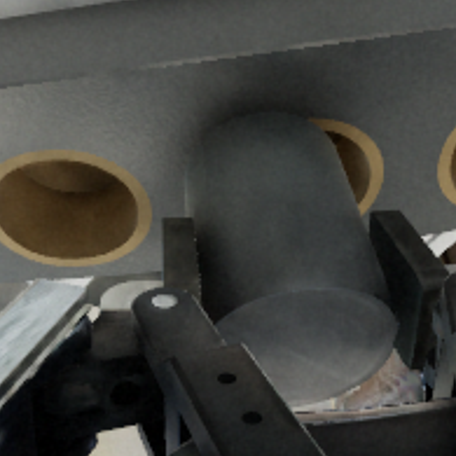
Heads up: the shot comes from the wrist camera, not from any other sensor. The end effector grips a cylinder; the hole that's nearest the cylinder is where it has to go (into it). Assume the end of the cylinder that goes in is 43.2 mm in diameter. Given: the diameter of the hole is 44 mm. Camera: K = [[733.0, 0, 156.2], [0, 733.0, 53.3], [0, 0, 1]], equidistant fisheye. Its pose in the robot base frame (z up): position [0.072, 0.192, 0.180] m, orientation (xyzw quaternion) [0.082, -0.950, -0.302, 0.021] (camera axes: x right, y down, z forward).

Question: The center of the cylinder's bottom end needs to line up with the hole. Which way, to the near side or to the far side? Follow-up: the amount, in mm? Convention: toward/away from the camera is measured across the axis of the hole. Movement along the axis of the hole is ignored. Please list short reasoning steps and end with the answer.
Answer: Leading end at (262, 175), hole at (296, 186)
Gap along the axis ≈ 4.6 mm
Pushed straight in, it lands at (260, 163)
Its miss has a component of 29.0 px to the near side
Scale that way ≈ 2.47 px/mm
Offset = 29.0 / 2.47 = 11.7 mm
=> Far side, 11.7 mm

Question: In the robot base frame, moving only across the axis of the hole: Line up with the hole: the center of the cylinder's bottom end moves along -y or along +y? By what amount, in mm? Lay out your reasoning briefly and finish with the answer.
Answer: Move right ≈ 8.9 mm, along [-0.92, -0.38, 0.00]
Move to the far side ≈ 11.7 mm, along [-0.38, 0.92, 0.00]
y: 8.9 × -0.38 + 11.7 × 0.92 = 7.4 mm
=> +y, 7.4 mm

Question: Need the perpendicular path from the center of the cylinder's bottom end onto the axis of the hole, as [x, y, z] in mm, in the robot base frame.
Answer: [-12.8, 7.4, 0.0]

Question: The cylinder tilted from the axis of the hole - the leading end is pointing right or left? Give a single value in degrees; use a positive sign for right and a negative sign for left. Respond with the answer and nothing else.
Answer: -3

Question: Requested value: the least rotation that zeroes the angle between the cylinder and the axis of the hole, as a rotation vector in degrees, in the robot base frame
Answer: [-6, 0, 0]

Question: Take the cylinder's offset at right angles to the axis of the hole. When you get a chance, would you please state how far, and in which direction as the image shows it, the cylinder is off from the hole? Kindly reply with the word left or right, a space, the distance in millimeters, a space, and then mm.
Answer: left 8.9 mm

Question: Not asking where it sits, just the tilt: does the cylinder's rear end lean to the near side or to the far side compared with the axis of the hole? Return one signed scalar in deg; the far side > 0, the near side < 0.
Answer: -6

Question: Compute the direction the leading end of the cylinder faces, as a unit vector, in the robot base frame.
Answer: [0.00, 0.11, -0.99]

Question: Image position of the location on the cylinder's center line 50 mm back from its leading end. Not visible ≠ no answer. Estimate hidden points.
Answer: (290, 313)

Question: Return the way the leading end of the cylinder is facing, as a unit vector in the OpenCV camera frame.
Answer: [-0.01, -0.48, 0.88]

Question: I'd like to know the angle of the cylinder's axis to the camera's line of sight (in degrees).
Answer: 39°

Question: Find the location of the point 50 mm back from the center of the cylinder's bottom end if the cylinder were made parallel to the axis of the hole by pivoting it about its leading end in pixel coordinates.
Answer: (282, 328)
